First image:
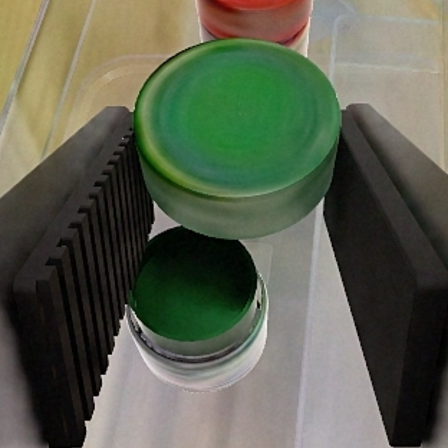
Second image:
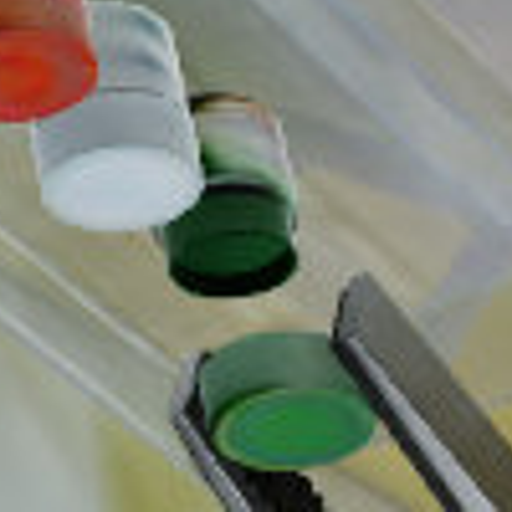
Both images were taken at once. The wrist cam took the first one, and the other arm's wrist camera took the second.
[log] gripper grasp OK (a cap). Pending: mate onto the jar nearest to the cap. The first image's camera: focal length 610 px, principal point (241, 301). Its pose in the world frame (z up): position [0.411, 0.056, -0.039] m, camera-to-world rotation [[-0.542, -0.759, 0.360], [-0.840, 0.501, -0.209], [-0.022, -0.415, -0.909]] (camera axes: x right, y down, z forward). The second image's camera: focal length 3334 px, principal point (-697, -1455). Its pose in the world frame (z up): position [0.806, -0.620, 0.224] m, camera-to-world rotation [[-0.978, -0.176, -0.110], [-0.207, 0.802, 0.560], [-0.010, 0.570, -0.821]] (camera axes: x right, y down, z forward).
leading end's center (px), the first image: (238, 158)
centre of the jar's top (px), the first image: (191, 280)
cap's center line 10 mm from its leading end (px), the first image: (236, 118)
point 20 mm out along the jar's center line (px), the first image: (181, 231)
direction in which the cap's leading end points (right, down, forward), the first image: [0.02, 0.43, 0.90]
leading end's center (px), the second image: (280, 372)
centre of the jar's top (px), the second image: (233, 265)
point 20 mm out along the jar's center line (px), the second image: (254, 360)
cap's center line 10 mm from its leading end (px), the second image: (291, 422)
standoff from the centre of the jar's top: 29 mm
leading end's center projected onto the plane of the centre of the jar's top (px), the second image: (248, 230)
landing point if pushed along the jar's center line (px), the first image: (241, 242)
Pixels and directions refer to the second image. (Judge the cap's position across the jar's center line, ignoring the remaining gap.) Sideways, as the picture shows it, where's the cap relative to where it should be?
Too far right
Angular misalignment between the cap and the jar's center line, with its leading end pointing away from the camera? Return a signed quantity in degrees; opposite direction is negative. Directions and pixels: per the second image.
1
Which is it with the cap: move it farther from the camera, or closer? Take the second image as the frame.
Move it farther from the camera, 13 mm.
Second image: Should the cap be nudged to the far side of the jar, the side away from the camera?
Yes
